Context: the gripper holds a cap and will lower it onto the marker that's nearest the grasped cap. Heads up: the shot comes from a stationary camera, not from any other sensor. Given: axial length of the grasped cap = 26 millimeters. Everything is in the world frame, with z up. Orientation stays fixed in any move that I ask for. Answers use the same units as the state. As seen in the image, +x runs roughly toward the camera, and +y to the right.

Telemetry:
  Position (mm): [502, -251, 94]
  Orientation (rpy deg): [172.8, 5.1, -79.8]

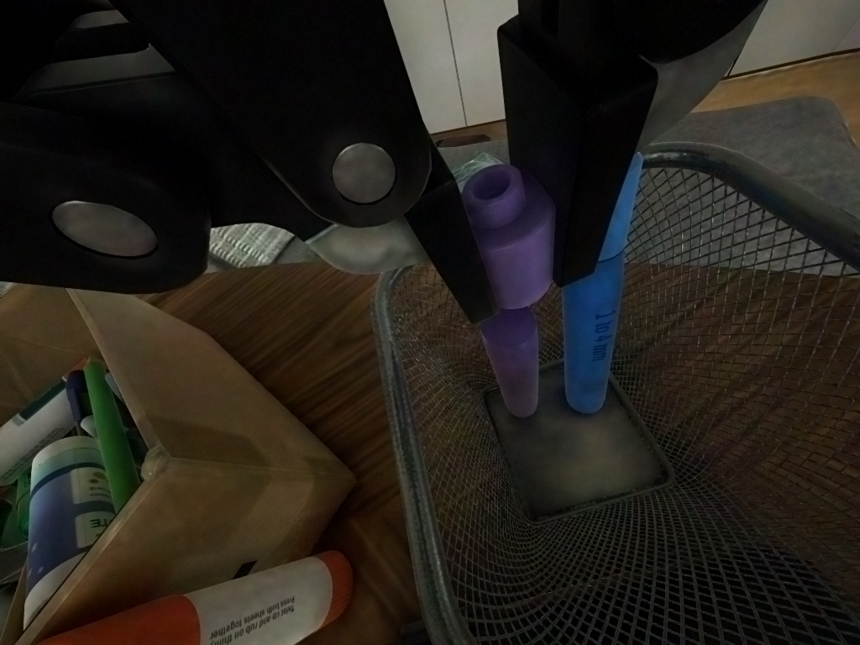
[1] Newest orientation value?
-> [172.8, 5.1, -79.8]
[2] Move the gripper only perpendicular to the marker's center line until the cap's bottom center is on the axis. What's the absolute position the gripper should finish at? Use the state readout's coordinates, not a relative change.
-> [501, -254, 94]
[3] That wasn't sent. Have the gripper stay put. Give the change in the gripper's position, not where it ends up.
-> [0, 0, 0]
